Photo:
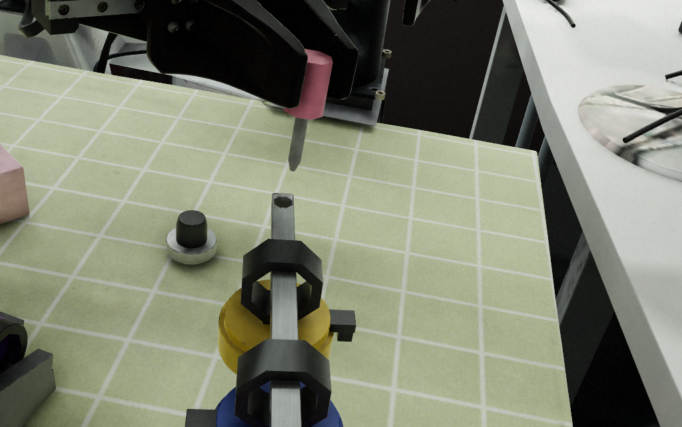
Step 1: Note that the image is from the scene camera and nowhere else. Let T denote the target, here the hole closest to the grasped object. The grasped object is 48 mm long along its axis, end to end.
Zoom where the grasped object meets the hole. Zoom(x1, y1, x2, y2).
zoom(230, 110, 360, 240)
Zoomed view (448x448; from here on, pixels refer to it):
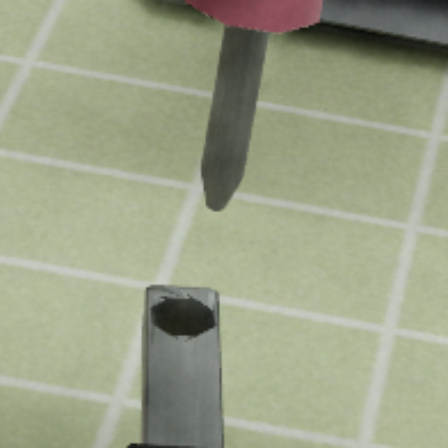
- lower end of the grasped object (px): (215, 208)
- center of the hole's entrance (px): (182, 317)
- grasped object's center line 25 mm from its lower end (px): (249, 11)
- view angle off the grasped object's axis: 63°
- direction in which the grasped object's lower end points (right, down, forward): [-0.19, 0.85, 0.49]
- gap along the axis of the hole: 15.8 mm
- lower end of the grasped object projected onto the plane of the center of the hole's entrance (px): (203, 319)
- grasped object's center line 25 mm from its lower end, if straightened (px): (235, 19)

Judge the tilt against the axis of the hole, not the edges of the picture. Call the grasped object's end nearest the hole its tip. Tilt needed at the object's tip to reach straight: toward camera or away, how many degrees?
Away, 6°

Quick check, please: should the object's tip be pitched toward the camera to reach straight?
No

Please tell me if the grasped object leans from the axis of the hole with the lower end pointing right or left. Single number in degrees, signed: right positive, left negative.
-4

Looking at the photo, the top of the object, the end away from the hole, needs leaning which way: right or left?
left

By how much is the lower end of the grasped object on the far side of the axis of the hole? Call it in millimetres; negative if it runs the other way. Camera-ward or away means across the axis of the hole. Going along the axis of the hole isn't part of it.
0.0
